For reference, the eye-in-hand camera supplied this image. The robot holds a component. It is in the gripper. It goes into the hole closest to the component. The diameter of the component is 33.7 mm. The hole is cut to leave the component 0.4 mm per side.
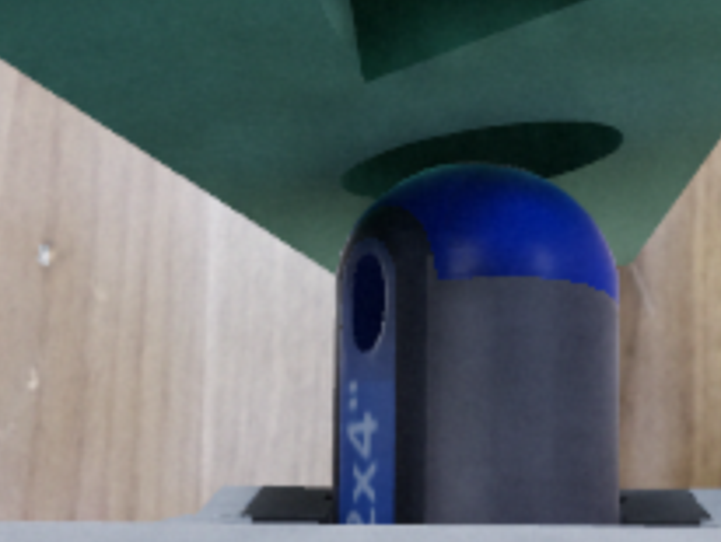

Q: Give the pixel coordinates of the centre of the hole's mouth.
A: (481, 164)

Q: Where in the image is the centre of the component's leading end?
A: (477, 177)

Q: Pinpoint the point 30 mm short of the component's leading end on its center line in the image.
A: (476, 423)

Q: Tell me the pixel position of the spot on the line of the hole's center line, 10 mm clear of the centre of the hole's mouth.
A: (493, 246)

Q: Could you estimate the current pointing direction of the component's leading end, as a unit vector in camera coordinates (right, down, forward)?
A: [0.01, -1.00, 0.09]

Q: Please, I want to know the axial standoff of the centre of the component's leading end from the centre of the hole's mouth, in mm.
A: 2 mm

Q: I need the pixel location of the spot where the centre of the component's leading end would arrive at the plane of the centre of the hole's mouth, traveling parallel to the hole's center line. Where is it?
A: (475, 163)

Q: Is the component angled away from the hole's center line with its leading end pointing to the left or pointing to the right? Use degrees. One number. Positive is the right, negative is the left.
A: 9

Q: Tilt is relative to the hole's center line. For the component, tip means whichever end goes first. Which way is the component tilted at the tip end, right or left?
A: Right

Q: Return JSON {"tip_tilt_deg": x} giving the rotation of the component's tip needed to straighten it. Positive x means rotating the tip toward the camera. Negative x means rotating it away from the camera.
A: {"tip_tilt_deg": 8}

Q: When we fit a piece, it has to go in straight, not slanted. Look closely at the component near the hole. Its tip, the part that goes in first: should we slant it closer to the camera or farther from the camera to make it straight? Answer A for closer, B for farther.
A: A
